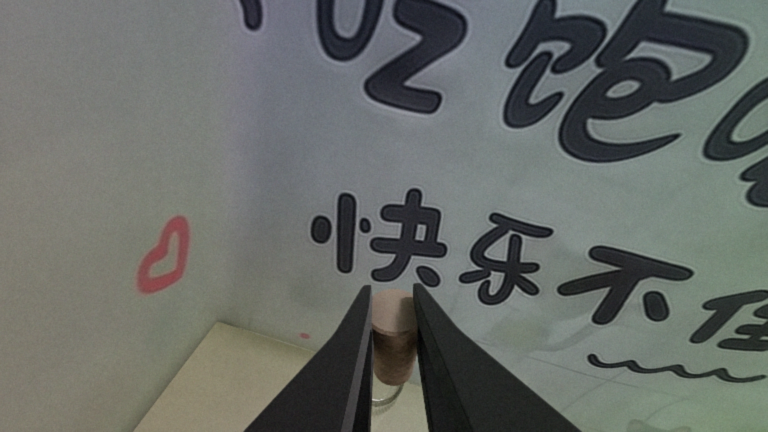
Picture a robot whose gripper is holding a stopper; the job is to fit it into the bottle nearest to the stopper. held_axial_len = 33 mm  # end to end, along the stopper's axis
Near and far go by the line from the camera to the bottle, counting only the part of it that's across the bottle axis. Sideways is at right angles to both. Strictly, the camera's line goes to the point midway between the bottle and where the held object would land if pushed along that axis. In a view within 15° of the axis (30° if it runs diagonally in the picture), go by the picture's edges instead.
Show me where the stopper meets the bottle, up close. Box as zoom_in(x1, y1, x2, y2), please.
zoom_in(280, 262, 450, 432)
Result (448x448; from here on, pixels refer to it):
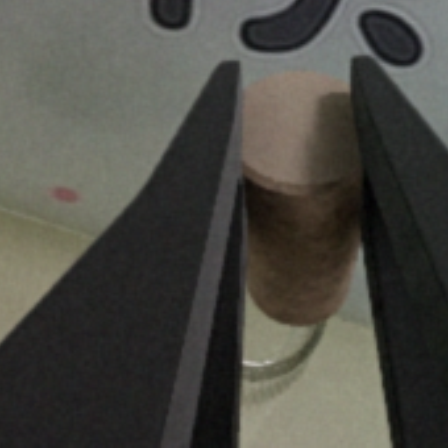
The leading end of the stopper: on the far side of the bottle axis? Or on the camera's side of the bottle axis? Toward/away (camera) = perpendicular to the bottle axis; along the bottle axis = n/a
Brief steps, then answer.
Lower end at (298, 278), bottle at (249, 279)
Gap along the axis ≈ 2.5 mm
Pushed straight in, it lands at (293, 285)
Its miss has a component of 22.1 px away from the camera
Scale that way ≈ 5.88 px/mm
Offset = 22.1 / 5.88 = 3.8 mm
So: far side
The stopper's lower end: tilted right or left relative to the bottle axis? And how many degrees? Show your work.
Lower end at (298, 278)
30 mm back along its center line: (302, 140)
If it were straight, that would be at (364, 173)
The difference has a component of 70.3 px left
At about 7.43 px/mm, that's 70.3 / 7.43 = 9.5 mm
Its back end leans asin(9.5 / 30) = 18° that way, so its lower end points right
So: right, 18°
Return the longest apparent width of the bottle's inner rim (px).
146 px
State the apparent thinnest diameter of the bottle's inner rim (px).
127 px
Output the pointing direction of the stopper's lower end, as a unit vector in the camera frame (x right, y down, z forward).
[0.00, 0.89, 0.46]
